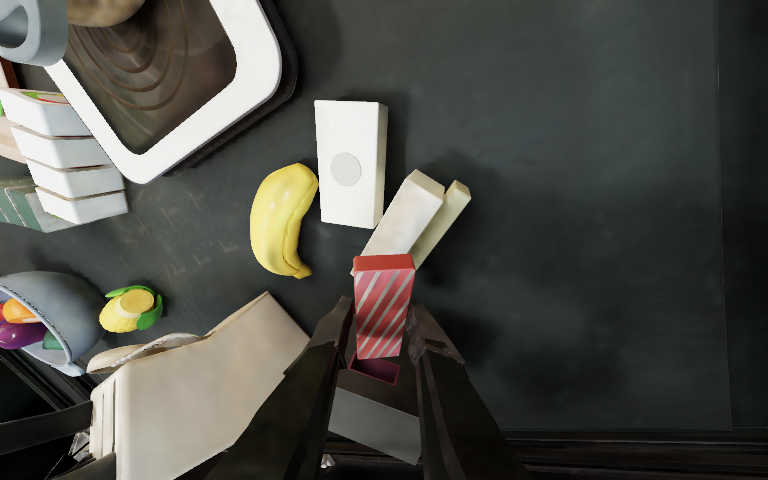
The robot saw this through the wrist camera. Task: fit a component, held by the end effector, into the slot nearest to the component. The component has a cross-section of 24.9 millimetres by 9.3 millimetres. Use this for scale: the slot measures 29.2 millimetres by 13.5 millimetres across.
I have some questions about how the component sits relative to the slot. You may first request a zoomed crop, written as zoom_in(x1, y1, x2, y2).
zoom_in(280, 190, 550, 460)
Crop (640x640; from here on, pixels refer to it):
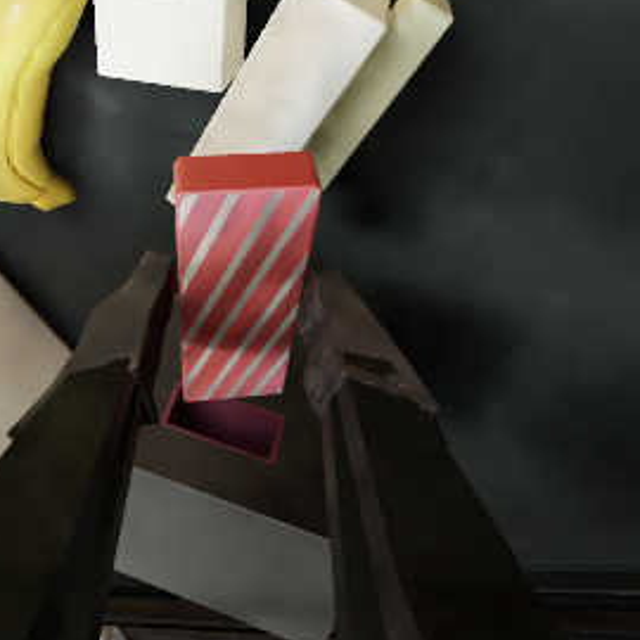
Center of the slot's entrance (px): (223,419)
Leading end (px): (232,380)
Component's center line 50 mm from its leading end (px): (240,260)
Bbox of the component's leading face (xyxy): [182, 358, 283, 403]
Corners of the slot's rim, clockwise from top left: (182,383), (279,416), (268,459), (165,422)
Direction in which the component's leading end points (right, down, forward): [-0.05, 0.77, 0.64]
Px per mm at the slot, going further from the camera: 3.2
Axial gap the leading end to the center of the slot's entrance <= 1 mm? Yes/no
No
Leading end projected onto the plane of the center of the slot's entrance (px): (220,433)
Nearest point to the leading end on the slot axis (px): (234,366)
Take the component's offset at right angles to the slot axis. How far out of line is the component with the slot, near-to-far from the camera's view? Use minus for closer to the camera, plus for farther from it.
-4.3 mm
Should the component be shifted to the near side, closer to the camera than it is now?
No
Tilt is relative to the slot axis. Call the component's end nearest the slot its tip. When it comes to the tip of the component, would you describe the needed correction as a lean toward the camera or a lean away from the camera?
Toward
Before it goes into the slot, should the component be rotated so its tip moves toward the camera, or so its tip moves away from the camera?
It should be rotated so its tip moves toward the camera.
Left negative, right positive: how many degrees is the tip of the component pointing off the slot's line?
4°
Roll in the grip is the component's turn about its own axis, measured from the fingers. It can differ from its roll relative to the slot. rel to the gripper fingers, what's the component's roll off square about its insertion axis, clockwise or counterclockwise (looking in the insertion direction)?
counterclockwise
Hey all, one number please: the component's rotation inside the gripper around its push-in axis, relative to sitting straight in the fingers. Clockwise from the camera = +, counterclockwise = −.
-8°
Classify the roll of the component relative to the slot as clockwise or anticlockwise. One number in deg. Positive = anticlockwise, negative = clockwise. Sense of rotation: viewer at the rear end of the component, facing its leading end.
23
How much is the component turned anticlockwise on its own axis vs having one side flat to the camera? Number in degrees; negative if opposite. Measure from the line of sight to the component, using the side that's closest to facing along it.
10
